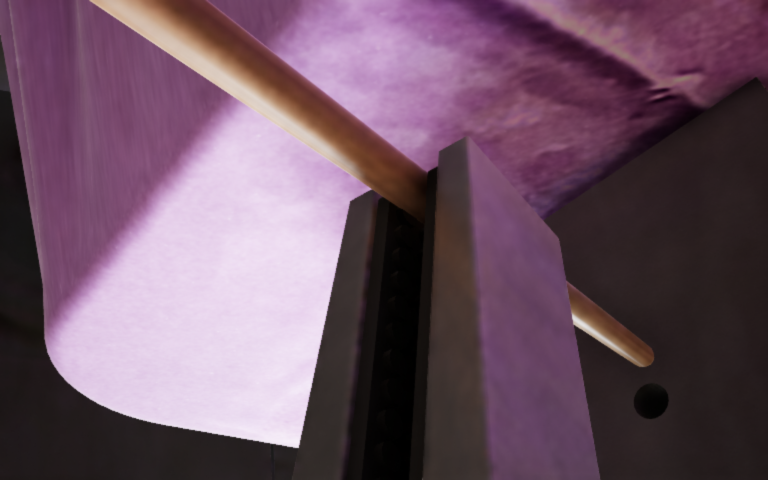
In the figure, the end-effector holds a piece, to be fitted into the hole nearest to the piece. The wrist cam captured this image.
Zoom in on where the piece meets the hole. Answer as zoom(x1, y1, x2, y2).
zoom(508, 220, 768, 480)
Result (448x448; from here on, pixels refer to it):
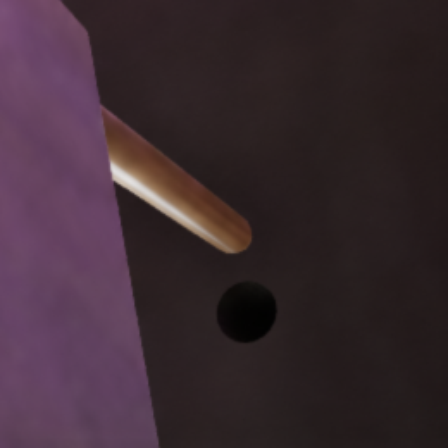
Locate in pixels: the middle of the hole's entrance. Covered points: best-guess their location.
(246, 311)
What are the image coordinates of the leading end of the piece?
(238, 239)
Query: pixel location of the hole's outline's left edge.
(216, 318)
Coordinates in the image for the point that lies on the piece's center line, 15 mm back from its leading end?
(173, 191)
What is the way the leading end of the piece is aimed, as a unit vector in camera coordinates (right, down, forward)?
[0.61, 0.39, 0.69]
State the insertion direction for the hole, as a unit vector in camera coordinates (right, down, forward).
[0.61, 0.39, 0.69]
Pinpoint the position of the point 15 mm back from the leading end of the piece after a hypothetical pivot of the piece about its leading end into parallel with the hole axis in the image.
(174, 192)
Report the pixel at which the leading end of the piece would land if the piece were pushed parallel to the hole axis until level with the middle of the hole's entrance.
(317, 295)
